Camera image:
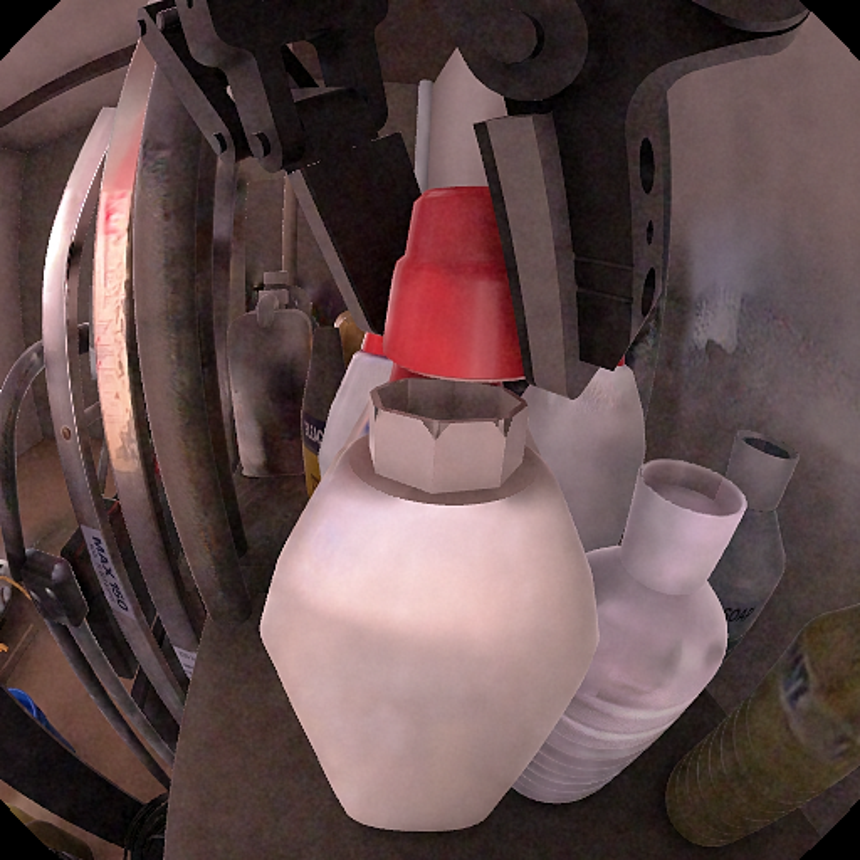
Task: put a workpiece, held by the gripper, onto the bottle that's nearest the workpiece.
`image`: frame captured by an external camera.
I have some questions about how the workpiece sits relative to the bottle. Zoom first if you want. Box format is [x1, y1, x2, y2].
[280, 150, 670, 540]
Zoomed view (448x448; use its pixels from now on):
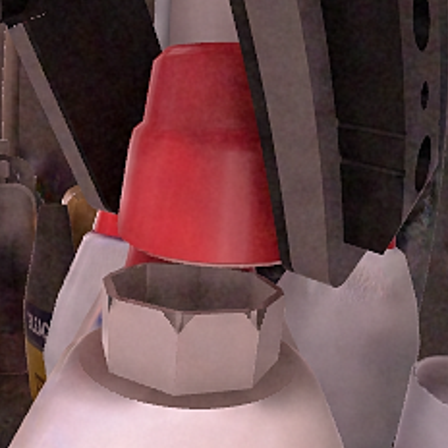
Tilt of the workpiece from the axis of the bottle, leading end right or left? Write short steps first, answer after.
Leading end at (227, 225)
20 mm back along its center line: (227, 99)
If it were straight, that would be at (234, 101)
The difference has a component of 8.3 px left
At about 6.66 px/mm, that's 8.3 / 6.66 = 1.2 mm
Its top leans asin(1.2 / 20) = 3° that way, so its leading end points right
Answer: right
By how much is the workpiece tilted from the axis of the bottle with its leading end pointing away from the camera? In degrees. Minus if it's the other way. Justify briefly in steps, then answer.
If it were straight, the workpiece would be seen about 81° from end-on
It's seen about 71° from end-on
Its top leans 81 - 71 = 10° towards the camera, so its leading end points away from the camera
Answer: 10
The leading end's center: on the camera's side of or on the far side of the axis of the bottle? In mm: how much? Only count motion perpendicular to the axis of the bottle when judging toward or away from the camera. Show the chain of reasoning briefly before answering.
Leading end at (227, 225), bottle at (191, 282)
Gap along the axis ≈ 8.2 mm
Pushed straight on, it lands at (223, 275)
Its miss has a component of 10.0 px away from the camera
Scale that way ≈ 1.7 px/mm
Offset = 10.0 / 1.7 = 5.9 mm
Answer: far side, 5.9 mm
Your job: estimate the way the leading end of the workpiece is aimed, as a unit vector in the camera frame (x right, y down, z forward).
[0.04, 0.86, 0.51]
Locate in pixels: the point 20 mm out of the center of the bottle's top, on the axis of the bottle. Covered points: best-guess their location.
(198, 149)
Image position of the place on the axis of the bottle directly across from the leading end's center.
(194, 229)
